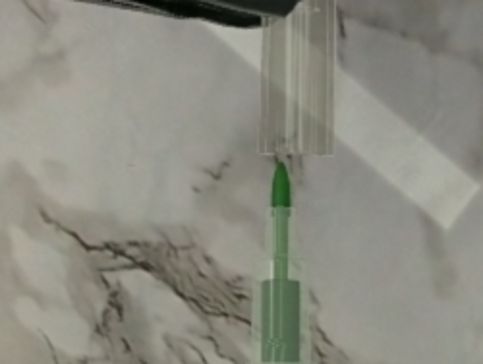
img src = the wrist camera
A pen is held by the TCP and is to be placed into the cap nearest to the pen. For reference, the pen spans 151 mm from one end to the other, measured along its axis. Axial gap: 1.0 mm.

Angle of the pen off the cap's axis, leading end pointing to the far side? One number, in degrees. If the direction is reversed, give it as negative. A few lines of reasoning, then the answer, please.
If it were straight, the pen would be seen about 90° from end-on
It's seen about 79° from end-on
Its tail end leans 90 - 79 = 11° to the near side, so its leading end points to the far side
So: 11
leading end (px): (281, 161)
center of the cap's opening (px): (296, 154)
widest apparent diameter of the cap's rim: 62 px
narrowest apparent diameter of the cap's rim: 1 px
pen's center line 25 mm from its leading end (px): (280, 348)
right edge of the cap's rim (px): (327, 155)
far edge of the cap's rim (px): (296, 154)
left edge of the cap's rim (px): (265, 153)
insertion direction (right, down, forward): [0.03, -0.98, -0.21]
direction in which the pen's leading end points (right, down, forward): [0.00, -1.00, -0.03]
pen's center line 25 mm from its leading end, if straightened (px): (278, 346)
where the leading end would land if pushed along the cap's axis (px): (281, 153)
